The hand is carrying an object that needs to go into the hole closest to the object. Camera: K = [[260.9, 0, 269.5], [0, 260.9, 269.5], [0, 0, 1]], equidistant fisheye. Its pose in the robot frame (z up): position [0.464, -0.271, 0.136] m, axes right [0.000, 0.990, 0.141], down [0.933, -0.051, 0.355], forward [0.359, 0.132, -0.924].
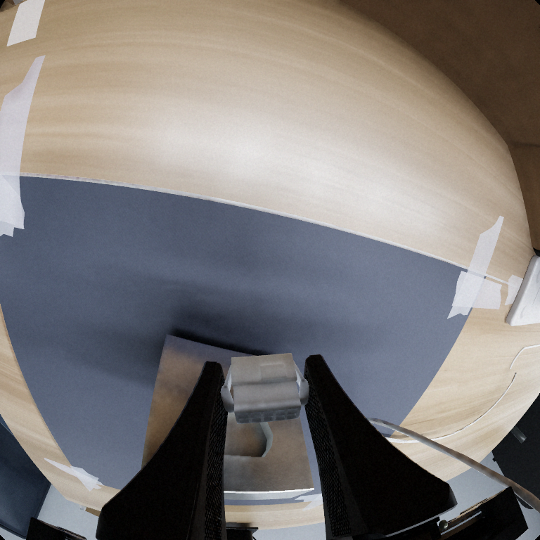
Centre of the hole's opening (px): (236, 428)
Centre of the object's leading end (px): (264, 396)
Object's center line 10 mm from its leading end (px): (264, 382)
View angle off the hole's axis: 29.5°
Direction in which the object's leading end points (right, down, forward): [0.00, 0.85, 0.52]
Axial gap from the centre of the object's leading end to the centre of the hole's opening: 34.4 mm
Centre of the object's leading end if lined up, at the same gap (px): (265, 396)
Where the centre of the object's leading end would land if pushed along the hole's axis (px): (236, 428)
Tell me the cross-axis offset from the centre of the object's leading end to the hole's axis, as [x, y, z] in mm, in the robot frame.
[0.0, 0.0, -0.1]
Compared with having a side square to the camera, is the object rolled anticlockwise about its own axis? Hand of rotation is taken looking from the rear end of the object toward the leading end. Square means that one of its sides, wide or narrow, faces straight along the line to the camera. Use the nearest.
Yes
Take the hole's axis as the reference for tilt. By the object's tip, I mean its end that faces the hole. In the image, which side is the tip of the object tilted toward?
Right
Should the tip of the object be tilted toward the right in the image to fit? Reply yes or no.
no
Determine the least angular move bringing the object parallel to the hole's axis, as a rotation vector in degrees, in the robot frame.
[-4, 2, -23]
